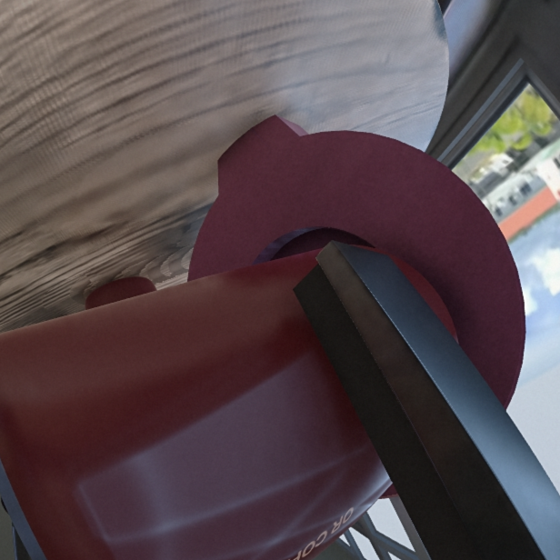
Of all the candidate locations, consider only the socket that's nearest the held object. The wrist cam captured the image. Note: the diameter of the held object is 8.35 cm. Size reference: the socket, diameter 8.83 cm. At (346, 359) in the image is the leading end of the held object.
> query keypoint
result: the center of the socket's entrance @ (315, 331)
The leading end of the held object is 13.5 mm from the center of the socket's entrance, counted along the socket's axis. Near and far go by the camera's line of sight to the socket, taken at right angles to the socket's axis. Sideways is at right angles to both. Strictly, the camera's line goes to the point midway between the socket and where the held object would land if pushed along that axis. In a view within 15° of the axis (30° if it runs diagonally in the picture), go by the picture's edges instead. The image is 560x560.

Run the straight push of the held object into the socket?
No. Move the held object 15.3 mm up in the image and 15.0 mm farther from the camera. Then guide it straight in.
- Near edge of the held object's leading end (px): (446, 306)
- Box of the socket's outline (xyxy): [237, 226, 417, 426]
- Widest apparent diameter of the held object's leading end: 219 px
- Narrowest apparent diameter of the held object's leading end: 195 px
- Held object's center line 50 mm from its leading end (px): (260, 412)
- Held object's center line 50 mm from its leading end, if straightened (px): (260, 410)
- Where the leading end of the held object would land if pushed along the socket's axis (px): (360, 349)
